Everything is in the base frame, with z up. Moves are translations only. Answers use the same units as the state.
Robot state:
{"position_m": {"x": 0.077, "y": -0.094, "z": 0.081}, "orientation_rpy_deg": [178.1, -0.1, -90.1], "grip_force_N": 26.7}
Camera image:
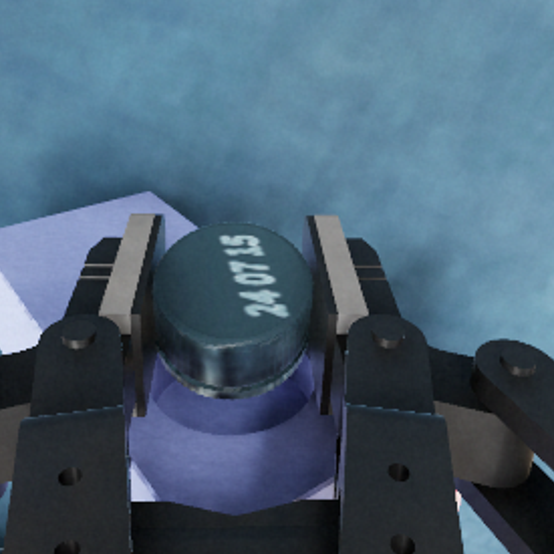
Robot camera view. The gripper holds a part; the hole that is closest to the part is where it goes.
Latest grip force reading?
26.7 N
